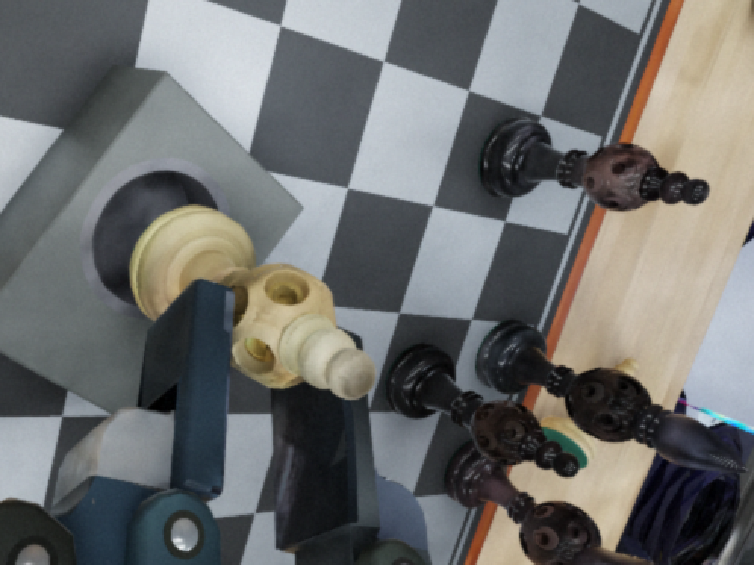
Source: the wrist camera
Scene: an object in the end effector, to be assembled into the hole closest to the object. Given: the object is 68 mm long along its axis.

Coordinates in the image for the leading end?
x=185, y=265
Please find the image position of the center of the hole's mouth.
x=159, y=240
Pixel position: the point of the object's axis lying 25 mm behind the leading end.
x=234, y=297
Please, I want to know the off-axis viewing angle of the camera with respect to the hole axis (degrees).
28.5
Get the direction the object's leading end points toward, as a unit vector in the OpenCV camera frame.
[-0.42, -0.27, 0.87]
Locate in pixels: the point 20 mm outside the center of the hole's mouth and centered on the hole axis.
x=199, y=266
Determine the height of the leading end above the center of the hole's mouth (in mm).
2.4
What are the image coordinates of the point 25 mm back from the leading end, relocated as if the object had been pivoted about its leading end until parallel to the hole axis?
x=240, y=301
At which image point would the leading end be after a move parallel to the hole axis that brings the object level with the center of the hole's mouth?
x=181, y=262
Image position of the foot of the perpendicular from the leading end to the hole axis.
x=164, y=243
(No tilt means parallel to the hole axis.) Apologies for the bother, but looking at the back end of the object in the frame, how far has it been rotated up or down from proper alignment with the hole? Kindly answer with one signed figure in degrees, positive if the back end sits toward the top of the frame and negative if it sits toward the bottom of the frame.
+2.6°
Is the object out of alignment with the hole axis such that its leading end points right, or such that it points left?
Right
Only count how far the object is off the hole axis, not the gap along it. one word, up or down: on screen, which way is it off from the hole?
down
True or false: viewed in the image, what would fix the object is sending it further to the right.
False
